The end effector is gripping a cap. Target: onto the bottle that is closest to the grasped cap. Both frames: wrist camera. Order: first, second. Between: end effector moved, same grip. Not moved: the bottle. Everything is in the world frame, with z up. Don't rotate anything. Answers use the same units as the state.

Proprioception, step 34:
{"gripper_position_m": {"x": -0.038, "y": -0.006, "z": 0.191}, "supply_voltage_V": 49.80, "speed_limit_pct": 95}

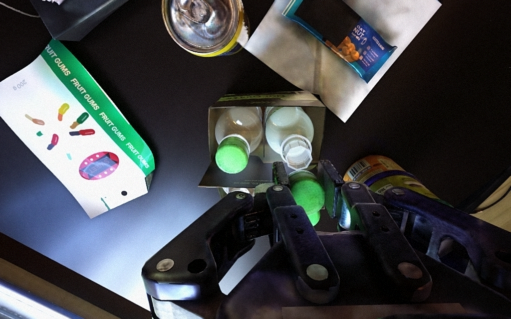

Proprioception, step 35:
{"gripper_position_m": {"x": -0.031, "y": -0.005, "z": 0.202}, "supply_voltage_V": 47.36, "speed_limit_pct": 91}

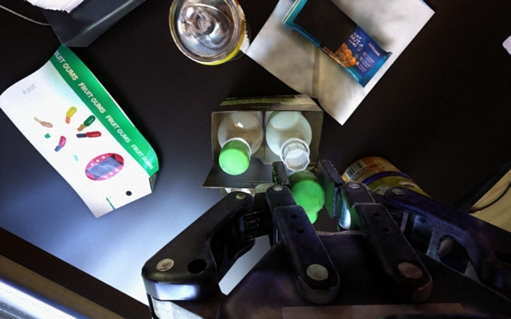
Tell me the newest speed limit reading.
91%
